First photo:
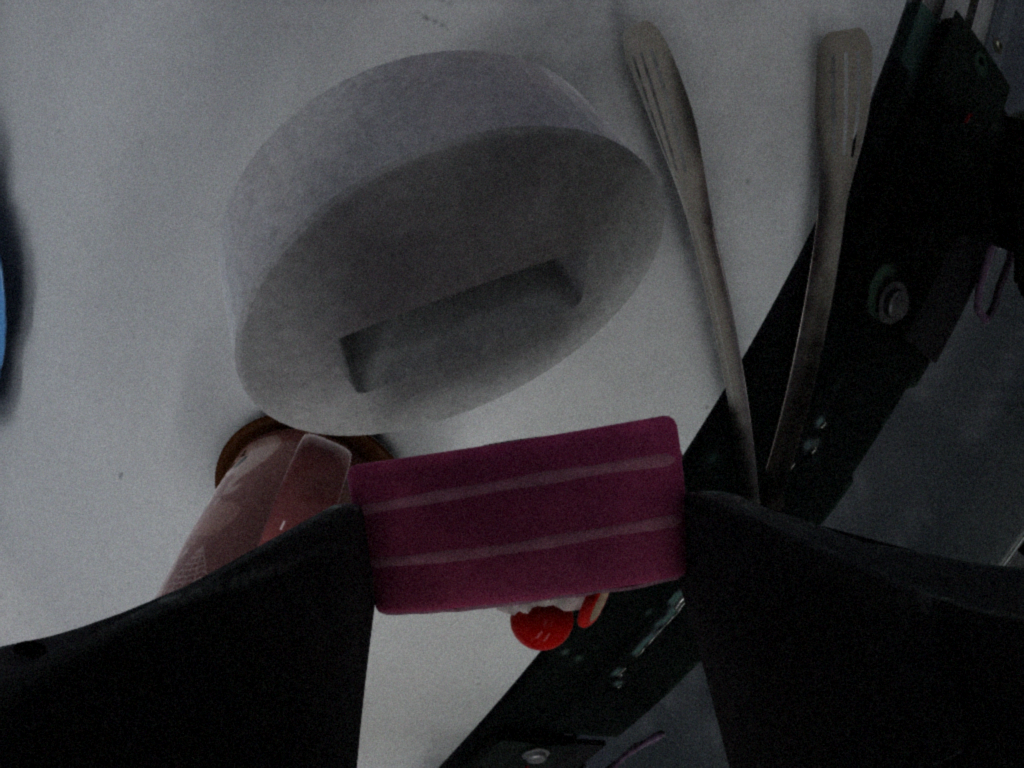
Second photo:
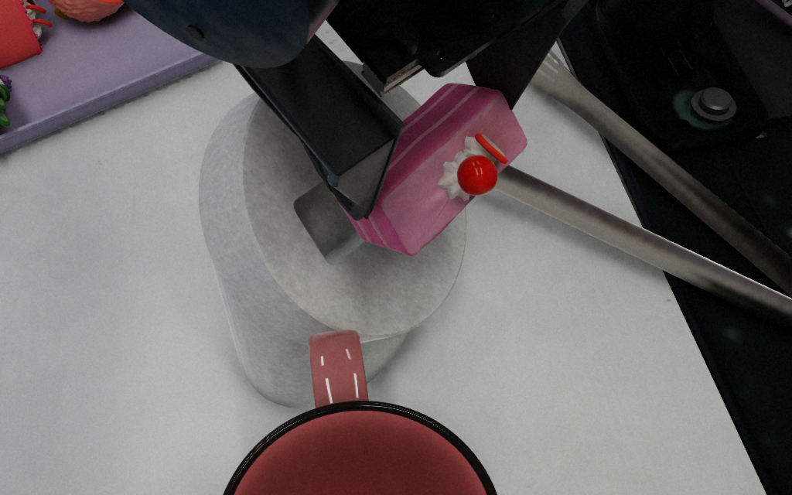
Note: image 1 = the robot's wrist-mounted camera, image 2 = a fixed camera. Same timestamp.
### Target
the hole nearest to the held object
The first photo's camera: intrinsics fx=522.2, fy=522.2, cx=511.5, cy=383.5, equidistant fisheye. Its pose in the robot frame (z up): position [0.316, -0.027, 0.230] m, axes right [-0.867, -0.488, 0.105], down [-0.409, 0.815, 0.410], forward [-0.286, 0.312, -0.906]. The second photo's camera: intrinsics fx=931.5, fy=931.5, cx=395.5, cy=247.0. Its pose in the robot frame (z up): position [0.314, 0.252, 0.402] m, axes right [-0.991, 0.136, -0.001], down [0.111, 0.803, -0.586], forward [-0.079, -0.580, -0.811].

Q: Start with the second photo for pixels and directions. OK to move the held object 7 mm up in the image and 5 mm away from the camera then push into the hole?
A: No. That move goes the wrong way. Tilt the held object's tail end 18° up in the image and 13° away from the camera, pivoting on its leading end. Turn it 10° clockwise, as seen from its tail end. Move the held object 7 mm down in the image and 5 mm away from the camera. Then push it straight in.
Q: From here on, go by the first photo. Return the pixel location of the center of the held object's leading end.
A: (516, 440)
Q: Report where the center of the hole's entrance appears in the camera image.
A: (469, 322)
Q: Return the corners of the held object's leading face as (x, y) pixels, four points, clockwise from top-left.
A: (344, 460), (681, 411), (656, 420), (388, 460)
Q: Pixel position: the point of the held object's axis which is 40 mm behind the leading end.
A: (541, 617)
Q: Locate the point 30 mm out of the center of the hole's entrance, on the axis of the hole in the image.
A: (518, 421)
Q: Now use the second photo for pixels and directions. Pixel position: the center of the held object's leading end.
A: (406, 158)
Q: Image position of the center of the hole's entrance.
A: (364, 195)
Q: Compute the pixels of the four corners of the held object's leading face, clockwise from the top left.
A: (325, 185), (447, 76), (477, 133), (362, 242)
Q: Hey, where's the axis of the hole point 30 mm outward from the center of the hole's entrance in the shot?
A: (411, 177)
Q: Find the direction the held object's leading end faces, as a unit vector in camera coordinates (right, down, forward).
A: [-0.57, -0.17, 0.80]
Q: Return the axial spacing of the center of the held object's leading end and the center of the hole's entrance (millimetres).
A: 37 mm
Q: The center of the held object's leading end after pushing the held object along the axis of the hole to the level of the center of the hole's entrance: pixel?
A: (349, 183)
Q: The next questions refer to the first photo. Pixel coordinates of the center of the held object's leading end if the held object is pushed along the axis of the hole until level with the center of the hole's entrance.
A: (452, 310)
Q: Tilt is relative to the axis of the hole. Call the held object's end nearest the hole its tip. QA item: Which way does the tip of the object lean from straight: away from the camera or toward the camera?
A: The tip leans 13° toward the camera.
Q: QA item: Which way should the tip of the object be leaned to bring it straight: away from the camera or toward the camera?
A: The tip should be leaned 13° away from the camera.
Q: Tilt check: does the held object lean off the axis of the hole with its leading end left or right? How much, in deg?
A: right, 18°
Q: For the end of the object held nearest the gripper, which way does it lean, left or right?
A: left
